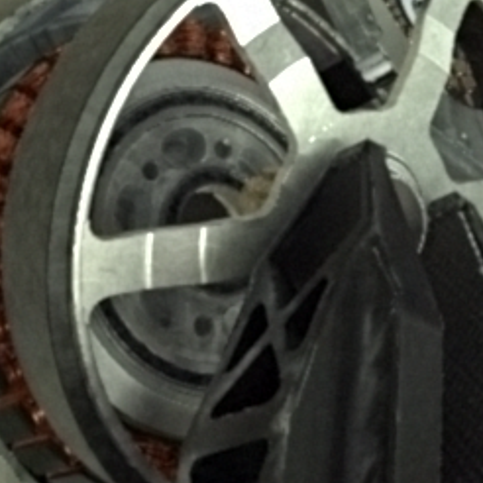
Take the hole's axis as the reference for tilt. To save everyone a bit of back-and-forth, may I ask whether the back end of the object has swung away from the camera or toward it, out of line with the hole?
Toward
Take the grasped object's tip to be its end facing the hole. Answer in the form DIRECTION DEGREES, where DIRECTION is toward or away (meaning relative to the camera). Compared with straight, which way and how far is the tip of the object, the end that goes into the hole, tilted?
away 12
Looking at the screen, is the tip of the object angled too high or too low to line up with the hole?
Too high
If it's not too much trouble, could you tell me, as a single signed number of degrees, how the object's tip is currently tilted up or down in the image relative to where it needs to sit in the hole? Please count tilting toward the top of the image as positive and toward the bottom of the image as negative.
+19°
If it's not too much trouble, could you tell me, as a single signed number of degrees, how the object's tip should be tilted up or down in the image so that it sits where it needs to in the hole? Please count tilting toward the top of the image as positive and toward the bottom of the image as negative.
-19°
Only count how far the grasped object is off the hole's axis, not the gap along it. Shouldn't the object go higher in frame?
No
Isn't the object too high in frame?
Yes
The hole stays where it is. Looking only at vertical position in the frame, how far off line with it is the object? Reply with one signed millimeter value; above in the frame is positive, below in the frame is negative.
+2.7 mm
